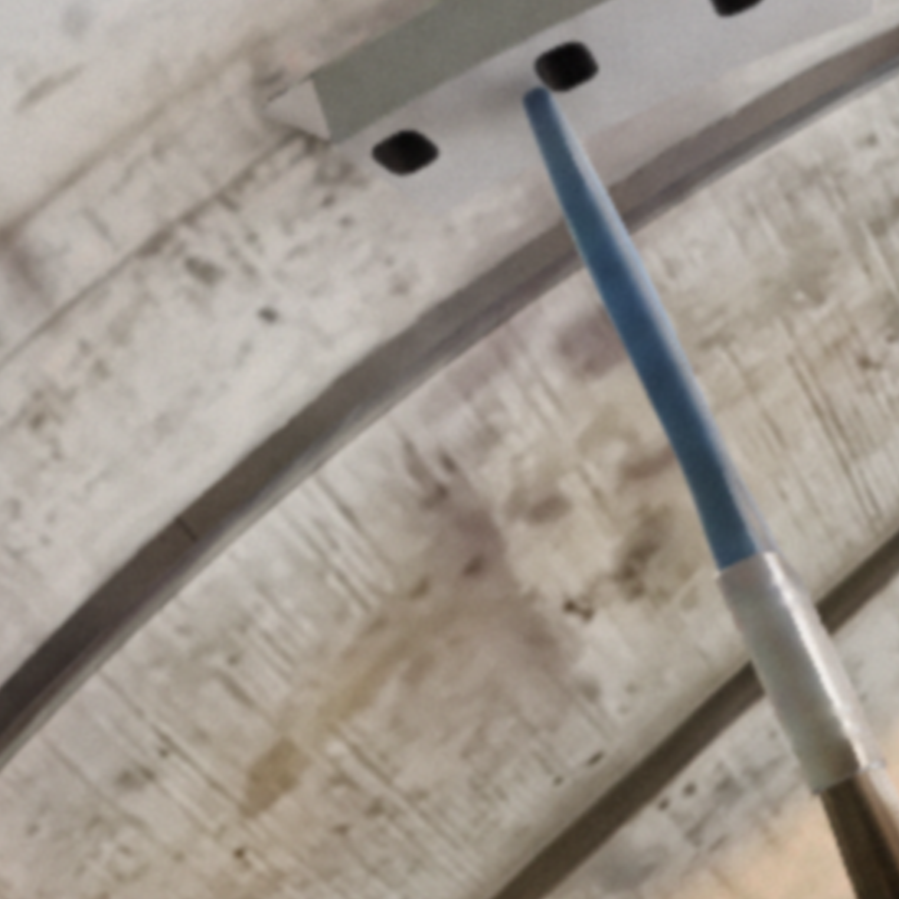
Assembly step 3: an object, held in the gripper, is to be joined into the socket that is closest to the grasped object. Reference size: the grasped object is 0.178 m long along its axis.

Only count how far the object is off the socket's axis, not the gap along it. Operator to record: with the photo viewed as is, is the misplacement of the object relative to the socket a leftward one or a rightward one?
Leftward

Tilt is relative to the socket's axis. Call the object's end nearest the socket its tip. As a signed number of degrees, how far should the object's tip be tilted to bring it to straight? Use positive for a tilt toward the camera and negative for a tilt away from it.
+12°

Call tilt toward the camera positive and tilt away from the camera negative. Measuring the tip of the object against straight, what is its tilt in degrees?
-12°
